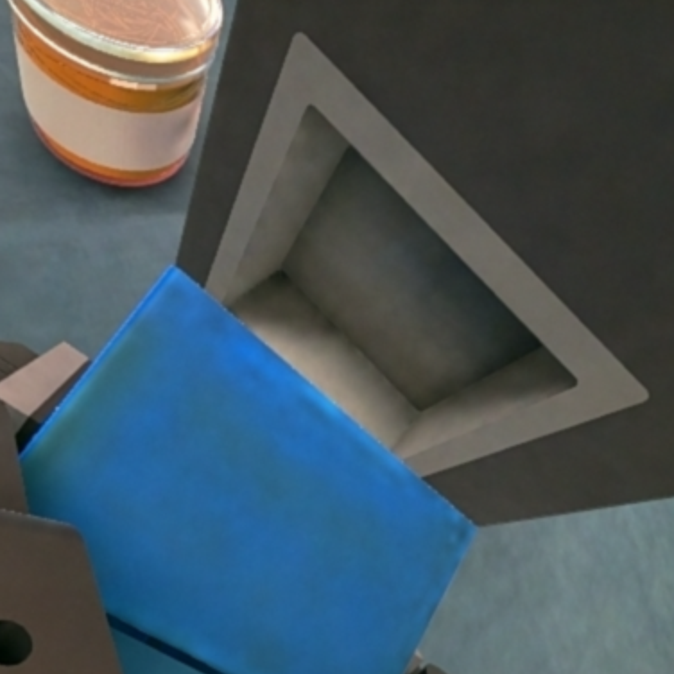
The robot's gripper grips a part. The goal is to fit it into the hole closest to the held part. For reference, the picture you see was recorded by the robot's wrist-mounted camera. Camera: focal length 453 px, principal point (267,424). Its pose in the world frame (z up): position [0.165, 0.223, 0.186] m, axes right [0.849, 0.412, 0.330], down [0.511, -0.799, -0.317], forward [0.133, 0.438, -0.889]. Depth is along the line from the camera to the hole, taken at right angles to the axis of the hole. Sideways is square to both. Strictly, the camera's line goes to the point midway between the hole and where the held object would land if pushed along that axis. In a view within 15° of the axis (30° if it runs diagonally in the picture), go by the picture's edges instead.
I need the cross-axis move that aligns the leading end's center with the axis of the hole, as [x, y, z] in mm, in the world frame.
[0.1, 0.0, -0.6]
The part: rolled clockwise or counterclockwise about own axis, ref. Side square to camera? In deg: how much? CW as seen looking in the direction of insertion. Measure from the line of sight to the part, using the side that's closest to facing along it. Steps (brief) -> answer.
Across its leading end, its midline runs from (136,315) to (366,497)
Square to the camera, that would run from (136,331) to (391,502)
So it's rolled about 20° clockwise
Answer: 20 deg clockwise
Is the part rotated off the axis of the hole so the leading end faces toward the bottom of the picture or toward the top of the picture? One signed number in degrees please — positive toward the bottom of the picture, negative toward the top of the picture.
-13
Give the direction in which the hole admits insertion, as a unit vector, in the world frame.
[0.29, 0.96, 0.00]
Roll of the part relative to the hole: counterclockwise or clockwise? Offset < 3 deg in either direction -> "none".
Clockwise
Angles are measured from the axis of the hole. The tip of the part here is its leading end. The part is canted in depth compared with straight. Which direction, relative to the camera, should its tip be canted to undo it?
Away from the camera
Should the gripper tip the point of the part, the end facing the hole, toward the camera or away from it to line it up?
Away from it
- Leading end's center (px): (264,417)
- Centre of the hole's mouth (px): (349,338)
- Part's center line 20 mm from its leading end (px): (208,500)
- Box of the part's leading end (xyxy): [118, 262, 481, 530]
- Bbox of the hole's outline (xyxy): [217, 100, 582, 472]
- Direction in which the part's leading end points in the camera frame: [0.54, -0.81, 0.22]
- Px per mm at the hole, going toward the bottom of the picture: 4.2
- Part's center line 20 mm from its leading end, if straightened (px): (194,483)
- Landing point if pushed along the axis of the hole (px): (350,336)
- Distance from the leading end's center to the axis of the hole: 0.6 mm
